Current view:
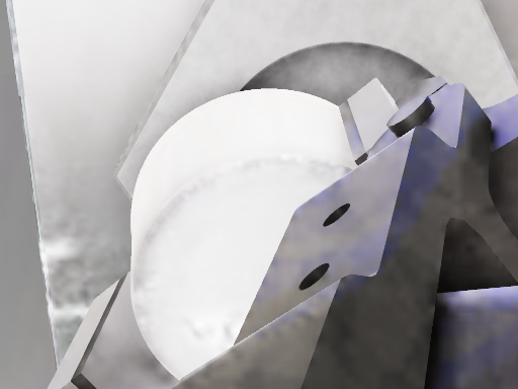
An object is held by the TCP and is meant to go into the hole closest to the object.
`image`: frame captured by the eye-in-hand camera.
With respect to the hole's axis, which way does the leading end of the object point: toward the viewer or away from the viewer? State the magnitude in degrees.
5° toward
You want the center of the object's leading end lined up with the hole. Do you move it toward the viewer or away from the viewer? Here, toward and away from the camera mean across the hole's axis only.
Toward
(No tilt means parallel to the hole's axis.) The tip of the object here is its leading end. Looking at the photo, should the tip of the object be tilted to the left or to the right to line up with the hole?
To the right.
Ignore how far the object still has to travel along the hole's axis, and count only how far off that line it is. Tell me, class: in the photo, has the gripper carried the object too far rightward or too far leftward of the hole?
It has carried it too far leftward.
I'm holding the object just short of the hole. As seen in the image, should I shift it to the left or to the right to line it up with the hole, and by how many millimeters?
To the right, 12 mm
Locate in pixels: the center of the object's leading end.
[268, 217]
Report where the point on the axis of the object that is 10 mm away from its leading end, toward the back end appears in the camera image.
[273, 246]
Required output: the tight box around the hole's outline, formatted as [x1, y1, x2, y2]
[209, 41, 475, 299]
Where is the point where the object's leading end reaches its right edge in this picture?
[399, 197]
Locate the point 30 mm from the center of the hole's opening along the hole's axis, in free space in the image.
[362, 247]
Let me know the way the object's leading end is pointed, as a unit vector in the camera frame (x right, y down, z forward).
[-0.16, -0.45, 0.88]
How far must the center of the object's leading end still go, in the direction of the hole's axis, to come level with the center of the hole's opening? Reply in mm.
5 mm
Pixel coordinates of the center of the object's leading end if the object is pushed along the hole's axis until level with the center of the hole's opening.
[268, 206]
